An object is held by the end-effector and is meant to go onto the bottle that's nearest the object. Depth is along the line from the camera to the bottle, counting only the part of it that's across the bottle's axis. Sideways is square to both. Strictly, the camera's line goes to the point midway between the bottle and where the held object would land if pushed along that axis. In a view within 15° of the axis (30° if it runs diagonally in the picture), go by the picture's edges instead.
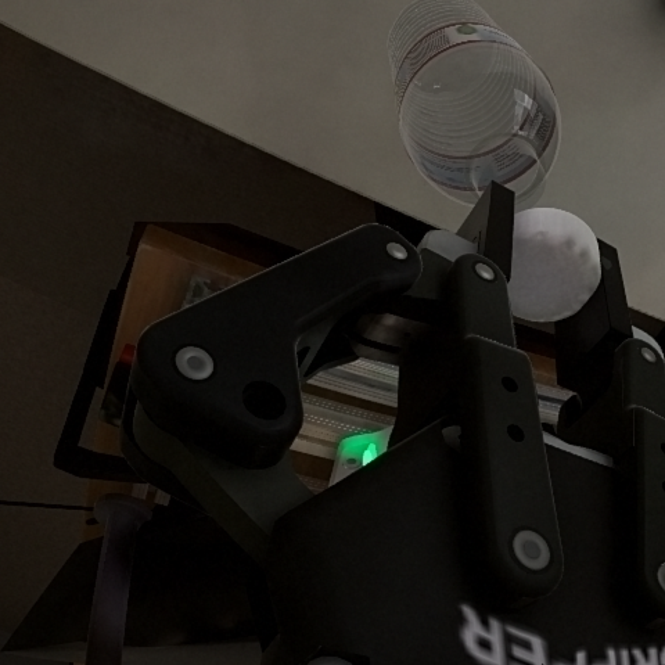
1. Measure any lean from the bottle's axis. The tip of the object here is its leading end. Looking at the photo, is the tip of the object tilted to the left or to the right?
To the right.

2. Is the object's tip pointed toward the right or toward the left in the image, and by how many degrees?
Toward the right, 14°

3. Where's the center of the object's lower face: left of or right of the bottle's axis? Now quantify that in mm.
Left, 1.0 mm

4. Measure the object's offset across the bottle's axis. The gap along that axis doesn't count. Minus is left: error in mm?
-1.0 mm

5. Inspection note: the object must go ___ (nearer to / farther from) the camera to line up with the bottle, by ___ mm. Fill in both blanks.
Farther from, 4.4 mm

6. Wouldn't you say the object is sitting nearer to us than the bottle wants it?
Yes
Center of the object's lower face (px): (543, 254)
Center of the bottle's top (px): (512, 184)
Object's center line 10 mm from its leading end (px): (543, 277)
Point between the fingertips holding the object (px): (535, 244)
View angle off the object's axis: 34 deg
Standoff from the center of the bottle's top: 45.6 mm
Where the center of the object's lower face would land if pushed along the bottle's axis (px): (504, 175)
